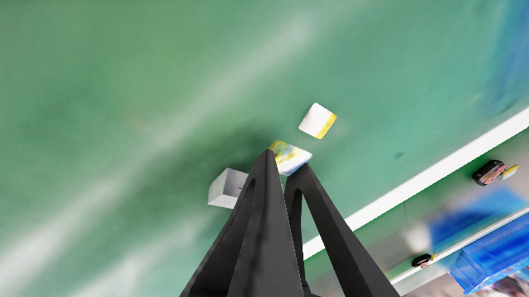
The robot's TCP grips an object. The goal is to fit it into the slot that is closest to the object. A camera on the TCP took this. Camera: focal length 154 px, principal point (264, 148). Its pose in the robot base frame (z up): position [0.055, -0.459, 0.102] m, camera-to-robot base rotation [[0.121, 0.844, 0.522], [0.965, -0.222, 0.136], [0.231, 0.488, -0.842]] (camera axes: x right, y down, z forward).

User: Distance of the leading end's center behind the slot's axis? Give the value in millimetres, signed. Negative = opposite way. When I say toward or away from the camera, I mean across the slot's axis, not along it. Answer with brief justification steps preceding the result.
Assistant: Leading end at (273, 170), slot at (254, 188)
Gap along the axis ≈ 20.5 mm
Pushed straight in, it lands at (256, 180)
Its miss has a component of 5.5 px away from the viewer
Scale that way ≈ 1.24 px/mm
Offset = 5.5 / 1.24 = 4.4 mm
Answer: 4.4
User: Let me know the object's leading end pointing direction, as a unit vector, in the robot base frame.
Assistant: [0.78, -0.53, -0.32]
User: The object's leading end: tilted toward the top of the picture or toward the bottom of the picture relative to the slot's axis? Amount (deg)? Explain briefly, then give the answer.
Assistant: Leading end at (273, 170)
20 mm back along its center line: (293, 150)
If it were straight, that would be at (295, 157)
The difference has a component of 7.6 px toward the top of the picture
At about 1.96 px/mm, that's 7.6 / 1.96 = 3.9 mm
Its back end leans asin(3.9 / 20) = 11° that way, so its leading end points toward the bottom of the picture
Answer: 11° down
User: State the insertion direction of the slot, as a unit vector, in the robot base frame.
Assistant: [0.69, -0.51, -0.52]
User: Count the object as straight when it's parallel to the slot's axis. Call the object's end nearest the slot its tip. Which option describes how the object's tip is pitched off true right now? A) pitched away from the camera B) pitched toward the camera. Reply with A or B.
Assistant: B
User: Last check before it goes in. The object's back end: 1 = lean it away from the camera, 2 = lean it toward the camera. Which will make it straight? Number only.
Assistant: 2
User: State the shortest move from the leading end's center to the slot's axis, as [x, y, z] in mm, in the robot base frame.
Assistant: [1.9, -2.6, 5.0]
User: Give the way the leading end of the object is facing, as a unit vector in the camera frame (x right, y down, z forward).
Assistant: [-0.50, 0.62, 0.61]
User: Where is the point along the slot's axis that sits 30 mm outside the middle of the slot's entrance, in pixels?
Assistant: (281, 174)
